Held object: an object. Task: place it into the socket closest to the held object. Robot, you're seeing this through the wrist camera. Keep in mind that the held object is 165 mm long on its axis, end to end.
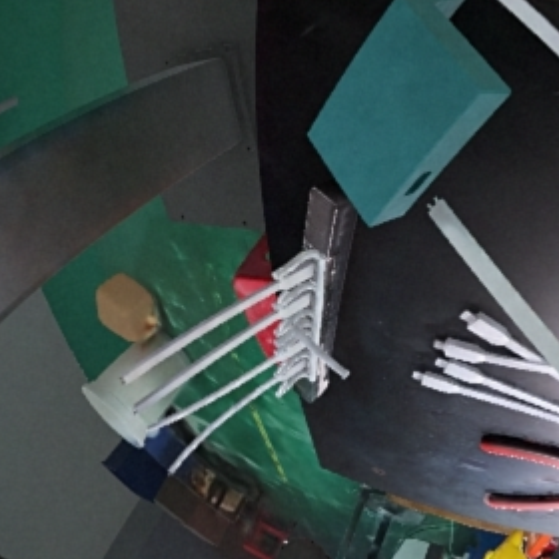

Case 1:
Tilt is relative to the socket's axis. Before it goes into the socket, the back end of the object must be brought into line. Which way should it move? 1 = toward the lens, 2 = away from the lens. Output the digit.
2

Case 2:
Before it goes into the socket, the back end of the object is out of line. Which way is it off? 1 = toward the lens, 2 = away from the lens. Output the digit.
1

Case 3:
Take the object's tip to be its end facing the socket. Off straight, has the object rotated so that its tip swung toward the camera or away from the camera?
Away from the camera
